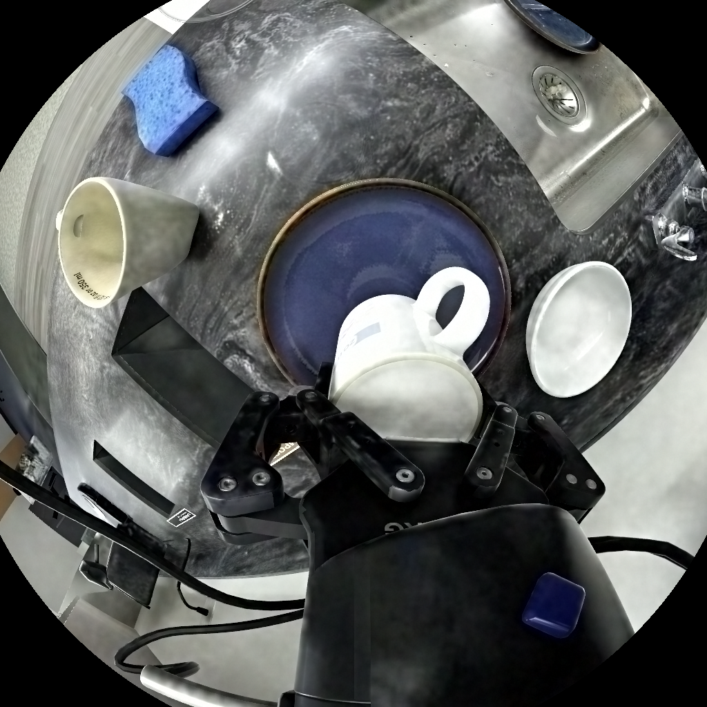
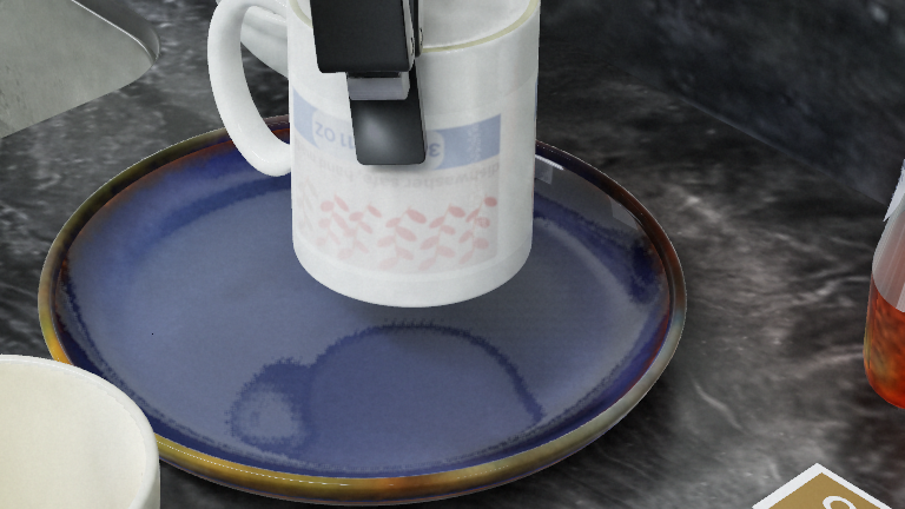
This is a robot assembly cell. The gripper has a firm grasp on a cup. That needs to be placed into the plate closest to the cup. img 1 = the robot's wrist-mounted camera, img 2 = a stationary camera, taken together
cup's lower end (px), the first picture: [389, 343]
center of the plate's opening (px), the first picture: [387, 317]
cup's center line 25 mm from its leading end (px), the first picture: [393, 358]
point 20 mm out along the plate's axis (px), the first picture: [389, 327]
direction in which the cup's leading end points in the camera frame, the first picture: [0.02, -0.46, 0.89]
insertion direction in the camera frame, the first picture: [0.04, -0.47, 0.88]
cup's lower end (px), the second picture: [412, 241]
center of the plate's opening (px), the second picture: [364, 275]
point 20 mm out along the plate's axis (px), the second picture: [364, 227]
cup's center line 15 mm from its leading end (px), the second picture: [412, 203]
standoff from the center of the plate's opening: 14.0 mm
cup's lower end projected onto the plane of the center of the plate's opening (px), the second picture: [412, 274]
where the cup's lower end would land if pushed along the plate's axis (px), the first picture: [388, 336]

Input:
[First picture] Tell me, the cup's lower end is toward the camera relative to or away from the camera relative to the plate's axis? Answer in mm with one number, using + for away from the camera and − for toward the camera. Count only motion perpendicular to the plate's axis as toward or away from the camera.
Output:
16.2

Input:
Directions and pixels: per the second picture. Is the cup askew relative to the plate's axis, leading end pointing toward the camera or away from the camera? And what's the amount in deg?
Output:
1° toward
